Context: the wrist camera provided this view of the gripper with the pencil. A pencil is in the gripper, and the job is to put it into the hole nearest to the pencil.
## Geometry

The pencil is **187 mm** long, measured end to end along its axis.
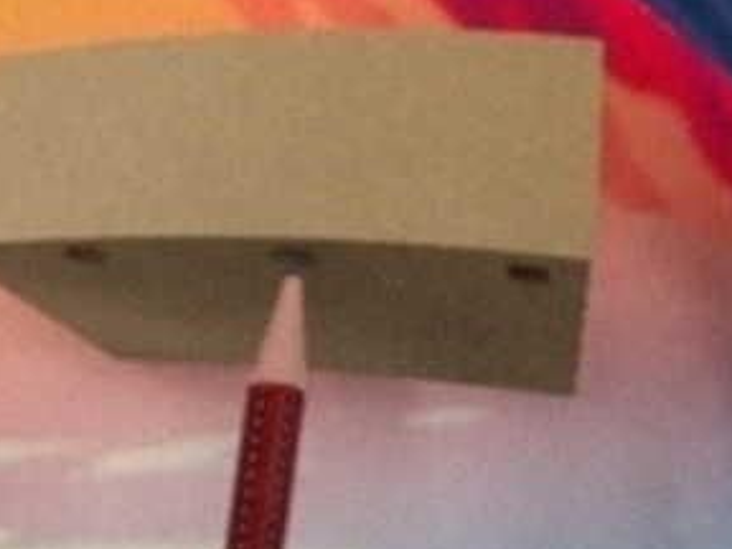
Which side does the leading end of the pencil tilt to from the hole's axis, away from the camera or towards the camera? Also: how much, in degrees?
Towards, 1 degree
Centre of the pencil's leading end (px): (297, 250)
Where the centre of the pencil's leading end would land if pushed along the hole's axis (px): (299, 238)
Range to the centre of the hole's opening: 13.6 cm
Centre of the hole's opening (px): (294, 257)
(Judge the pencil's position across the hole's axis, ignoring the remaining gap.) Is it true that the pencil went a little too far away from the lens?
No
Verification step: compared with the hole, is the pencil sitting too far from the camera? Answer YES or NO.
NO
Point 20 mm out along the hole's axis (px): (274, 395)
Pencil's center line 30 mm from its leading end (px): (265, 474)
